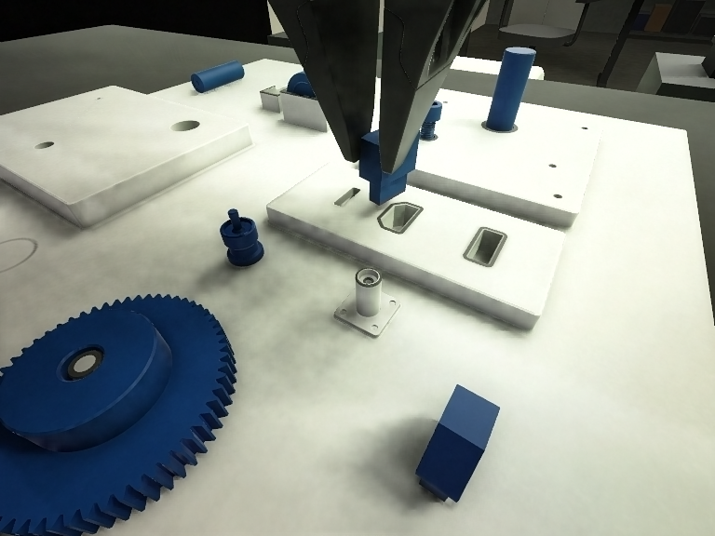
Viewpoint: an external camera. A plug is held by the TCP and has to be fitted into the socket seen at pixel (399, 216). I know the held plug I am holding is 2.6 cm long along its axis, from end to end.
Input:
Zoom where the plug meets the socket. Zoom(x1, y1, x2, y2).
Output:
zoom(320, 130, 430, 240)
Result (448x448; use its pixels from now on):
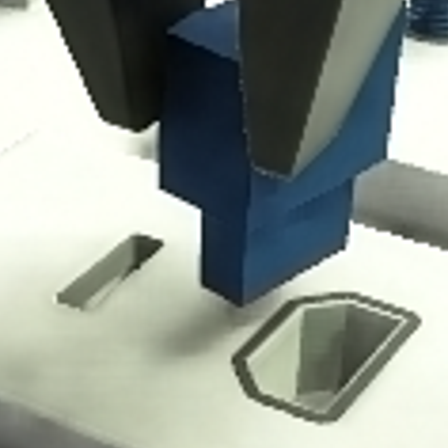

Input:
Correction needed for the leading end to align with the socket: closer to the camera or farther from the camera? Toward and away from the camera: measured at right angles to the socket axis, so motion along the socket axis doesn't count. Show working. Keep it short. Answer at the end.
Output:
Leading end at [267, 262], socket at [321, 350]
Gap along the axis ≈ 5.5 mm
Pushed straight in, it lands at [265, 306]
Its miss has a component of 40.2 px farther from the camera
Scale that way ≈ 5.41 px/mm
Offset = 40.2 / 5.41 = 7.4 mm
Final answer: closer

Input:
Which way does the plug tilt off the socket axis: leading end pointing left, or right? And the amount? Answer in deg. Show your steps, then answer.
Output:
Leading end at [267, 262]
10 mm back along its center line: [273, 175]
If it were straight, that would be at [272, 175]
The difference has a component of 1.2 px right
At about 10.01 px/mm, that's 1.2 / 10.01 = 0.1 mm
Its back end leans asin(0.1 / 10) = 1° that way, so its leading end points left
Final answer: 1 deg left

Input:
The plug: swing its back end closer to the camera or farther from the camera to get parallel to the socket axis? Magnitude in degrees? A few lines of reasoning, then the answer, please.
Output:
Leading end at [267, 262]
10 mm back along its center line: [273, 175]
If it were straight, that would be at [272, 175]
The difference has a component of 0.1 px farther from the camera
At about 4.94 px/mm, that's 0.1 / 4.94 = 0.0 mm
Its back end leans asin(0.0 / 10) = 0° that way
Final answer: 0 deg

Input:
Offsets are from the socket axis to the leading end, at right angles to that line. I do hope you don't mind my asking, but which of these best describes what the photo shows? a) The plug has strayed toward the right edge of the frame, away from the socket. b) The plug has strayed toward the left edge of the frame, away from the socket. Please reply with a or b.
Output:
b

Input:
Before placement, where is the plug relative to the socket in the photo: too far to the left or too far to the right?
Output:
It's too far to the left.

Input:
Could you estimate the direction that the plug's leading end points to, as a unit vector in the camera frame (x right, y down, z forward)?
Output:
[0.00, 0.72, 0.70]

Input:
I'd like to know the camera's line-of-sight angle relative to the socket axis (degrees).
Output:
55
